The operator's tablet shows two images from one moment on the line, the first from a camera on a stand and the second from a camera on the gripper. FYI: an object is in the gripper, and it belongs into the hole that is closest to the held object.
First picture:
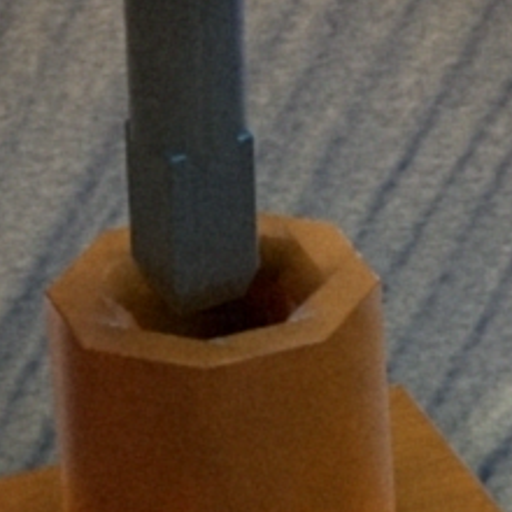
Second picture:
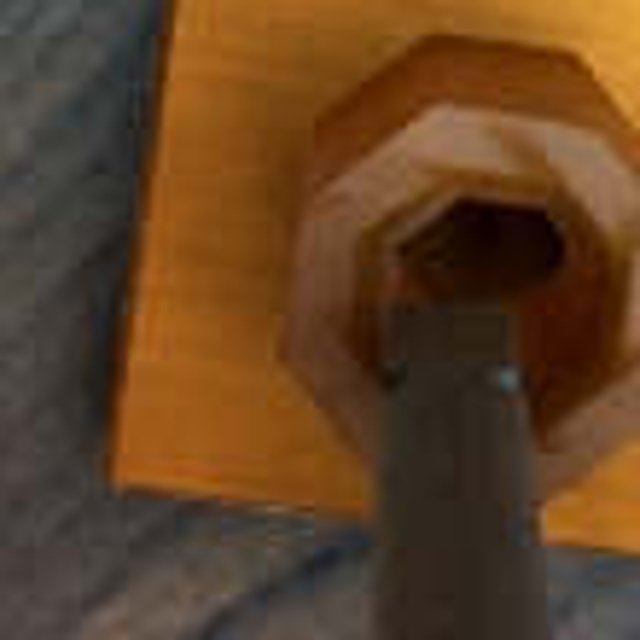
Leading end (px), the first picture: (196, 291)
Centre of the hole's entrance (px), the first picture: (211, 284)
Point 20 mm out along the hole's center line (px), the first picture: (195, 70)
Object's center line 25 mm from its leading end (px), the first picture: (184, 30)
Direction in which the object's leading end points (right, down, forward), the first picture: [0.04, 0.83, 0.56]
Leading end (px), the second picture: (449, 346)
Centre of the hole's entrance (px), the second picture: (488, 308)
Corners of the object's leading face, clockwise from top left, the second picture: (393, 296), (502, 292), (505, 395), (397, 399)
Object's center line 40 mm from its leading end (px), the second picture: (460, 601)
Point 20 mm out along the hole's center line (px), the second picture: (497, 395)
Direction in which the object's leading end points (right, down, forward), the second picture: [-0.03, -0.19, 0.98]
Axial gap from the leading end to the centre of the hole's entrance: 1.1 mm
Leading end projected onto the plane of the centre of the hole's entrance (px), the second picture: (449, 341)
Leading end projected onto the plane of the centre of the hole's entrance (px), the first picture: (197, 303)

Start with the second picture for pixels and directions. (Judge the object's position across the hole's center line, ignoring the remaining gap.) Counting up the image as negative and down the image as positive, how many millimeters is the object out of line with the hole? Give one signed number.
+2.2 mm

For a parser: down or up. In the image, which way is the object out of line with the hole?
down

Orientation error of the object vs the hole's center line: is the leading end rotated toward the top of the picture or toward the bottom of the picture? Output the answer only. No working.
Up

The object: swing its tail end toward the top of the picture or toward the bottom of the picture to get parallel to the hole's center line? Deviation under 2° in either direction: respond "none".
Up

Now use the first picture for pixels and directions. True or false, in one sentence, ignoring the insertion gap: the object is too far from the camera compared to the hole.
False, it is not too far from the camera.

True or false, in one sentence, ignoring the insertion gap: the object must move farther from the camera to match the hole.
True, it must move farther from the camera.
